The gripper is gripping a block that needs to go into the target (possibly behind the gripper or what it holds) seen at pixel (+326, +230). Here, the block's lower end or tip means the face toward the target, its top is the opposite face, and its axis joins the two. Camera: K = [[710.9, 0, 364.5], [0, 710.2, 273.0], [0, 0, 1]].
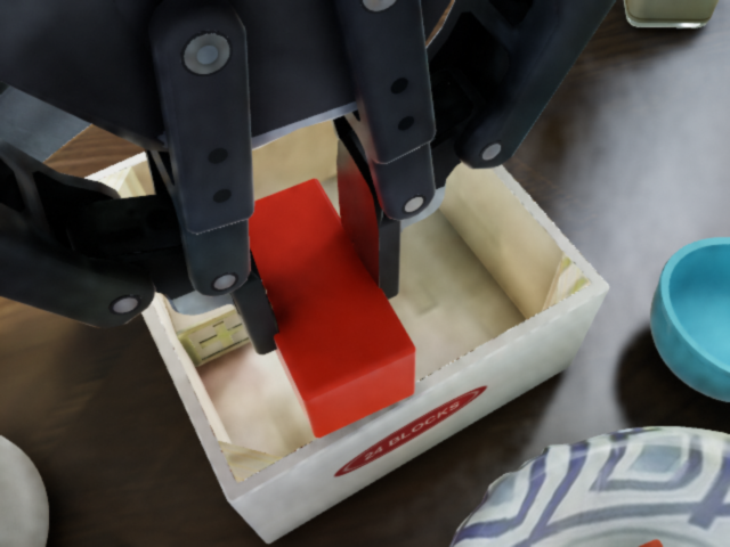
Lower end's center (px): [321, 328]
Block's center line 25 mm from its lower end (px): [312, 283]
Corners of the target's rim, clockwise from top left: [93, 182], [389, 52], [591, 284], [236, 484]
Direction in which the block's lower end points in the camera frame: [0.04, 0.53, 0.85]
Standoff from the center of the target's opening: 14.2 mm
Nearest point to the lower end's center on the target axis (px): [322, 204]
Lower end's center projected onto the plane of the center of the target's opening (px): [326, 349]
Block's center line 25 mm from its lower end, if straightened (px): [312, 285]
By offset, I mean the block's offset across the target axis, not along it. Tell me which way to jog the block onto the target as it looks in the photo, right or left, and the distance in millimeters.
Right, 7.1 millimeters
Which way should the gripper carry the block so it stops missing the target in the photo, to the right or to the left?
It should carry it to the right.
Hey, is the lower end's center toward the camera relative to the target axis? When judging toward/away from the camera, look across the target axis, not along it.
Yes
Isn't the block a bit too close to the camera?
Yes
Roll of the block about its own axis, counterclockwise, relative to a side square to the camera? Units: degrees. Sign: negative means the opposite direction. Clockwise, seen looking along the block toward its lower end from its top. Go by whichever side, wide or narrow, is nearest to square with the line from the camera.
+14.3
